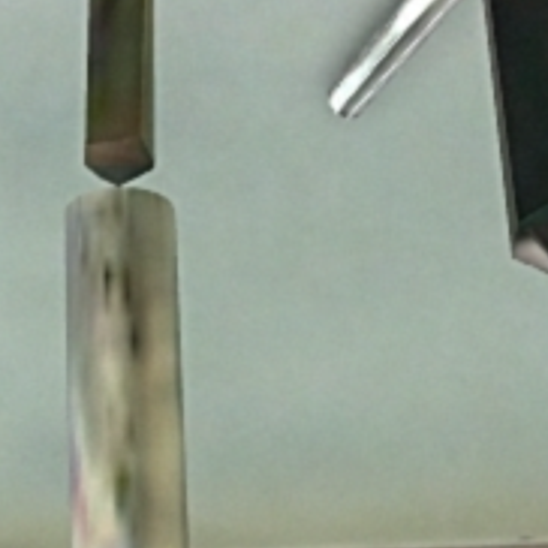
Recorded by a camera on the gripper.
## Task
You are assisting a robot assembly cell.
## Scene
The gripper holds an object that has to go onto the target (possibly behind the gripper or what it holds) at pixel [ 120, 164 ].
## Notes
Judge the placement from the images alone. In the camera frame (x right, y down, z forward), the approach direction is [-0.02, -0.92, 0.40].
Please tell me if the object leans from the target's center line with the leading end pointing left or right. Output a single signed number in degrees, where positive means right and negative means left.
0
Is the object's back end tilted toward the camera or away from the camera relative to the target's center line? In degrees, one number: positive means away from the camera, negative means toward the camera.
+9
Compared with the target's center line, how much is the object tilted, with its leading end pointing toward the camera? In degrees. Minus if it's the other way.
+9
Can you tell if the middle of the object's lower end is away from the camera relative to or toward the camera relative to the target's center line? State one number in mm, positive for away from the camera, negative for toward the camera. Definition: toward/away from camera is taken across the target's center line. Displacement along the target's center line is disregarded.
-1
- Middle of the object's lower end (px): (119, 214)
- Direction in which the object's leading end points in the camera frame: [-0.03, -0.97, 0.25]
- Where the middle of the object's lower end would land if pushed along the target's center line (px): (118, 160)
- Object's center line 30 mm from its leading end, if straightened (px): (126, 460)
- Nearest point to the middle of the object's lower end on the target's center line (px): (121, 217)
